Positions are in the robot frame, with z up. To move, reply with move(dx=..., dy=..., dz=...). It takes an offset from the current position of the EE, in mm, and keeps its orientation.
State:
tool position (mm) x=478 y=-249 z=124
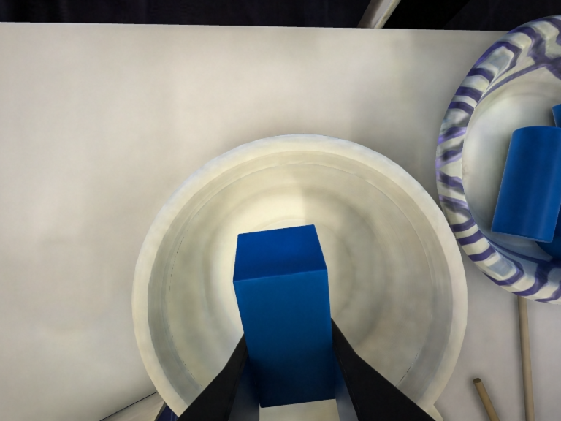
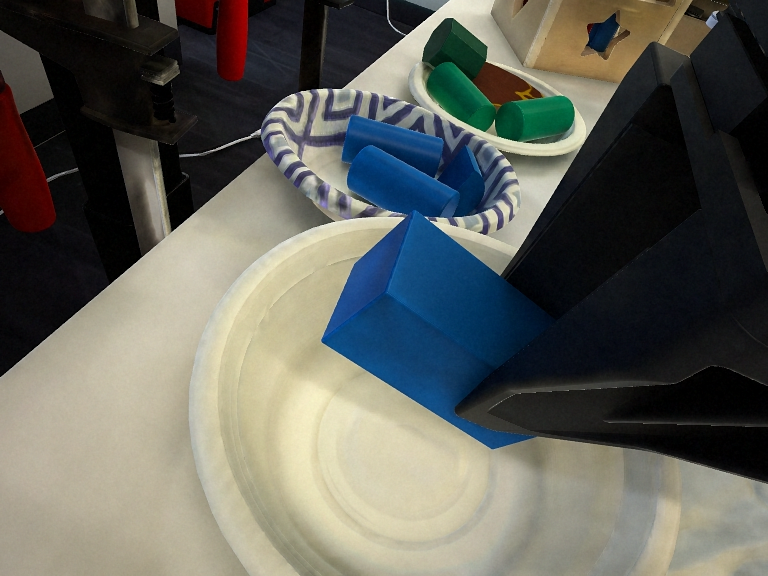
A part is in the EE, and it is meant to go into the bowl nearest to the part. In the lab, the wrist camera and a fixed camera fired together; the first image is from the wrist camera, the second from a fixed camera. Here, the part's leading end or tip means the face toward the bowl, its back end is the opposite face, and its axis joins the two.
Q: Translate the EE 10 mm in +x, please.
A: move(dx=10, dy=0, dz=0)
